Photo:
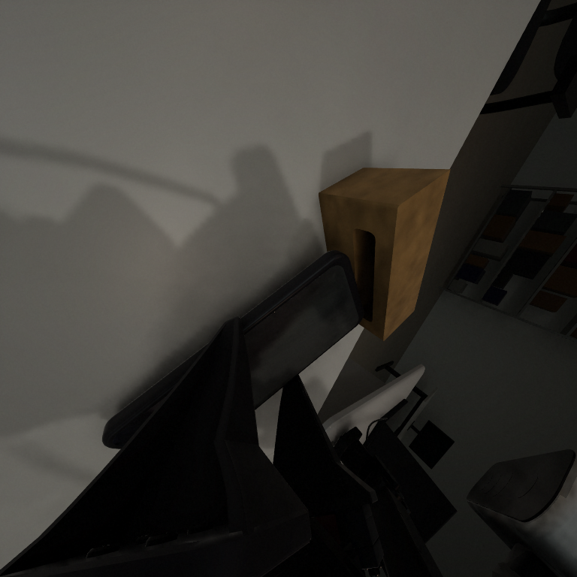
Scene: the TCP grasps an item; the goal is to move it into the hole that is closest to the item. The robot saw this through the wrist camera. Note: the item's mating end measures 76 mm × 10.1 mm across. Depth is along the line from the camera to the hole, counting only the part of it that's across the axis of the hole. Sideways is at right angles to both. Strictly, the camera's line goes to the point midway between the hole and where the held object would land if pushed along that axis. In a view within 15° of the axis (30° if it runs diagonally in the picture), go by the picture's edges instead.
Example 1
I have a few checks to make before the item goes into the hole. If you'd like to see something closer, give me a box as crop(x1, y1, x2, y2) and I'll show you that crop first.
crop(150, 140, 430, 420)
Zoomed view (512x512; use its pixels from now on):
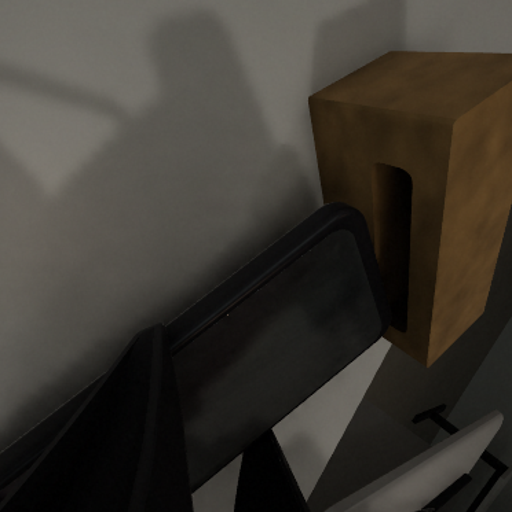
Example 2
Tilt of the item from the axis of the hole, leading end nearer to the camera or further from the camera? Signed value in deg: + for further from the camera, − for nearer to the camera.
-12
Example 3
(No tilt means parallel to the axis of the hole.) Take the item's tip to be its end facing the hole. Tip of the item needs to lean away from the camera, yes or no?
Yes
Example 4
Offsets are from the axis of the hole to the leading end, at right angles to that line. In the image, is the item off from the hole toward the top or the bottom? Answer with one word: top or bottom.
top
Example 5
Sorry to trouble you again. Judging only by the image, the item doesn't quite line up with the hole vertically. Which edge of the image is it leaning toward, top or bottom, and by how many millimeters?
Top, 2 mm
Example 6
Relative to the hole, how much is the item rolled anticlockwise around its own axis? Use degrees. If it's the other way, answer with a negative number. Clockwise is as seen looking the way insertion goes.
+1
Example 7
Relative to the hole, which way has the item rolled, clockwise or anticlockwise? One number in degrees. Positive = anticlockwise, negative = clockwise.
+1
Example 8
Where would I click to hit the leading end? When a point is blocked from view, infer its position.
(374, 267)
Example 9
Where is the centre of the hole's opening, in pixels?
(391, 261)
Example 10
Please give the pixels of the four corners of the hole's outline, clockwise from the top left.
(370, 159), (413, 171), (406, 335), (378, 317)
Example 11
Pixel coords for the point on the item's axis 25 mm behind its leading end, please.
(323, 308)
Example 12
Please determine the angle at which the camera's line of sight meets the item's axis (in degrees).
70
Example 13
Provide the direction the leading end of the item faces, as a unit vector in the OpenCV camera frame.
[0.79, -0.61, 0.09]
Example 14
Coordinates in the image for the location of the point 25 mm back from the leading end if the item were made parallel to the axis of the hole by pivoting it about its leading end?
(327, 306)
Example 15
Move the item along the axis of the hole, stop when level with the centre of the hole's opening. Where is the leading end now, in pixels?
(386, 257)
